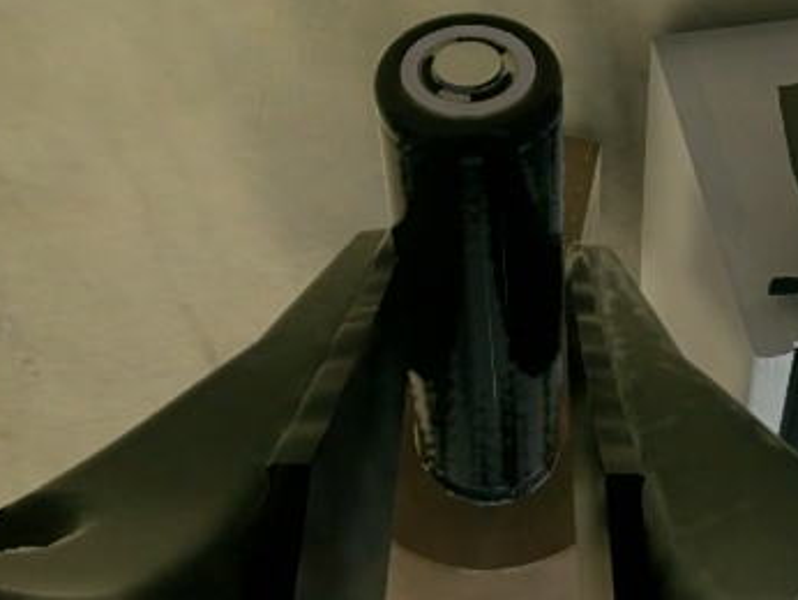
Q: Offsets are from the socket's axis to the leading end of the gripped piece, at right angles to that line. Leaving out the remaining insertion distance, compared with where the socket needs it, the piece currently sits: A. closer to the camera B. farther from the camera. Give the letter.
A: A
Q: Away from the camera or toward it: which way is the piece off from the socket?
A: toward
